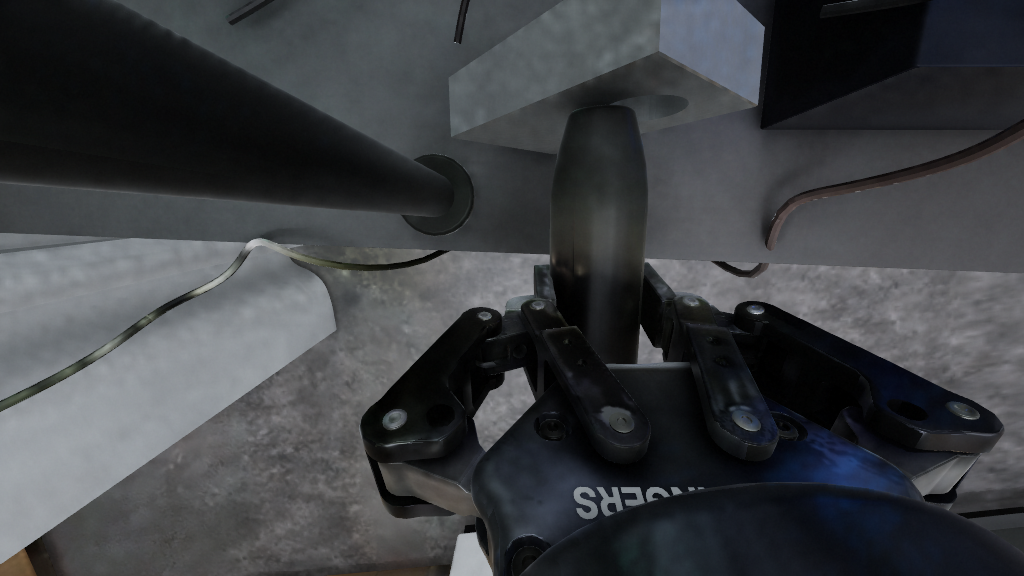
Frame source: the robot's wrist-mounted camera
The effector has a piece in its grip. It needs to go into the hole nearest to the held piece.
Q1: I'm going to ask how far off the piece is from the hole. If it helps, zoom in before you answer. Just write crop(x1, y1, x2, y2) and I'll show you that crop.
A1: crop(460, 90, 870, 500)
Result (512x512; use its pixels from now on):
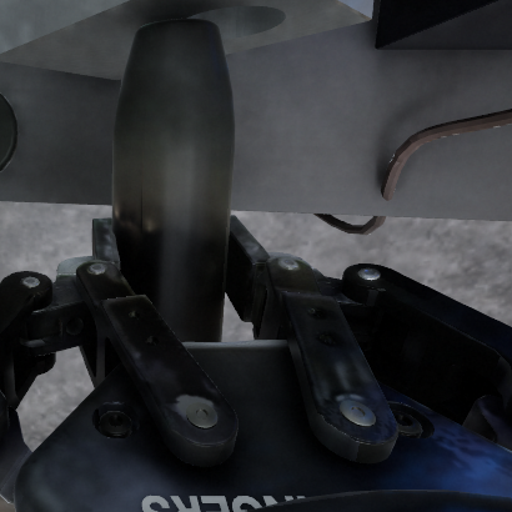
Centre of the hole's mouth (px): [227, 24]
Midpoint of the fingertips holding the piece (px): [159, 240]
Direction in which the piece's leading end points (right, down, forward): [-0.02, -0.97, -0.26]
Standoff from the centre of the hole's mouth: 3 mm
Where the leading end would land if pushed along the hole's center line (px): [176, 15]
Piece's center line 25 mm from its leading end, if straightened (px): [174, 110]
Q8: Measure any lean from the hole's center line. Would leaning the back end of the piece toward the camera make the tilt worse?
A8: No
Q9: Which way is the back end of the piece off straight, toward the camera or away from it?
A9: Away from the camera, by 6°.
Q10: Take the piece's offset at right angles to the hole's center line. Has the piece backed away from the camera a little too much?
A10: No
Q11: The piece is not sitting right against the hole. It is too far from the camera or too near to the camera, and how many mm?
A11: Too near to the camera, by 15 mm.
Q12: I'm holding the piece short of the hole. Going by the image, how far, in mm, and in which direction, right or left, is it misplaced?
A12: 16 mm, left
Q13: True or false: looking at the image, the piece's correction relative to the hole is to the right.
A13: True
